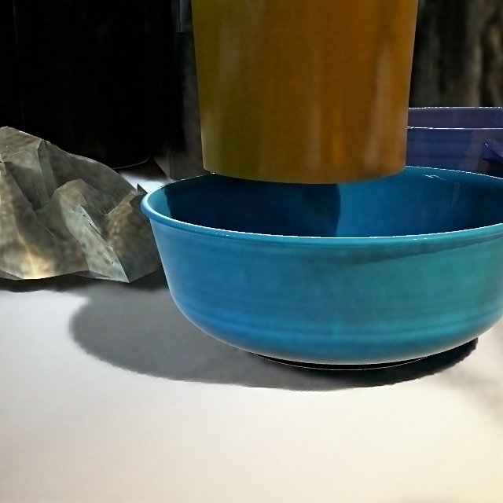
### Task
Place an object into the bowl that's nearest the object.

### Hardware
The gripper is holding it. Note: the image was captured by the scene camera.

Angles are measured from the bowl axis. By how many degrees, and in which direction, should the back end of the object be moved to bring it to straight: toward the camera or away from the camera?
2°, toward the camera
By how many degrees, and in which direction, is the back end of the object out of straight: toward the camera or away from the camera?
2°, away from the camera
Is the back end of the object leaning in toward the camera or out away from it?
away
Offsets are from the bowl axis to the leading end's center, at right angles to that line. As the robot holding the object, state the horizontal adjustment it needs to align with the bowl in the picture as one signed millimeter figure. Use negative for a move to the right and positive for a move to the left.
-11.1 mm
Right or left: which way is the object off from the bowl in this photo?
It's off to the left.
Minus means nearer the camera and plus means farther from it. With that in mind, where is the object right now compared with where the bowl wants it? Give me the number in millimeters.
+21.9 mm
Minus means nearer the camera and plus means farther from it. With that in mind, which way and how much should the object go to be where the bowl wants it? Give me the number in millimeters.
-21.9 mm
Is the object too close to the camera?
No.
